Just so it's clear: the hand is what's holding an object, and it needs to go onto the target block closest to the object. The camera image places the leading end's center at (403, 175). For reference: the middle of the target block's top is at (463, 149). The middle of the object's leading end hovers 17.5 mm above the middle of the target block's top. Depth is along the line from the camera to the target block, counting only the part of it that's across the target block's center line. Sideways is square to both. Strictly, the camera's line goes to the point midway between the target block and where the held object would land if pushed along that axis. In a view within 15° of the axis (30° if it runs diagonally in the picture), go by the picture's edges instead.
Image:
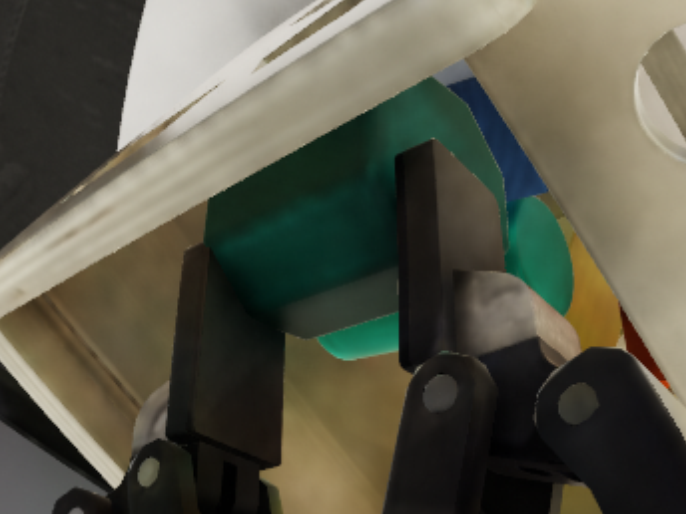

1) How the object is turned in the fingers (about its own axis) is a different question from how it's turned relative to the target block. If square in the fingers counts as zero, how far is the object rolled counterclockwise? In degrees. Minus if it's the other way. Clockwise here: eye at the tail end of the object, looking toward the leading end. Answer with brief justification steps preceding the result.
Across its leading end, its midline runs from (381, 132) to (424, 217)
Square in the fingers, that would run from (382, 132) to (424, 217)
So it's rolled about 1° counterclockwise
So: 1
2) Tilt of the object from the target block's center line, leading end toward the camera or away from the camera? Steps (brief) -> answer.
Leading end at (403, 175)
30 mm back along its center line: (325, 231)
If it were straight, that would be at (341, 260)
The difference has a component of 12.4 px toward the camera
At about 4.24 px/mm, that's 12.4 / 4.24 = 2.9 mm
Its tail end leans asin(2.9 / 30) = 6° that way, so its leading end points away from the camera
So: Away
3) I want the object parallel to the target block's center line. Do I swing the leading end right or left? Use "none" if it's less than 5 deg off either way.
Left
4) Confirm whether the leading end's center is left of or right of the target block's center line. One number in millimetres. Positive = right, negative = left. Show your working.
Leading end at (403, 175), target block at (463, 149)
Gap along the axis ≈ 17.5 mm
Pushed straight on, it lands at (432, 135)
Its miss has a component of 34.0 px left
Scale that way ≈ 4.7 px/mm
Offset = 34.0 / 4.7 = 7.2 mm
So: -7.2
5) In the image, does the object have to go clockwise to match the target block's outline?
Yes.
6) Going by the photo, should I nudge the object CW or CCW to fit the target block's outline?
Nudge it 8° CW.
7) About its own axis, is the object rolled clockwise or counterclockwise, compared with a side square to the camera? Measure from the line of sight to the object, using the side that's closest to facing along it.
Clockwise
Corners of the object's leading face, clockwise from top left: (308, 167), (464, 93), (509, 184), (349, 246)
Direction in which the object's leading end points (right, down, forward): [0.48, -0.32, 0.82]
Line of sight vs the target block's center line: 34 deg
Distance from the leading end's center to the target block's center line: 7.4 mm
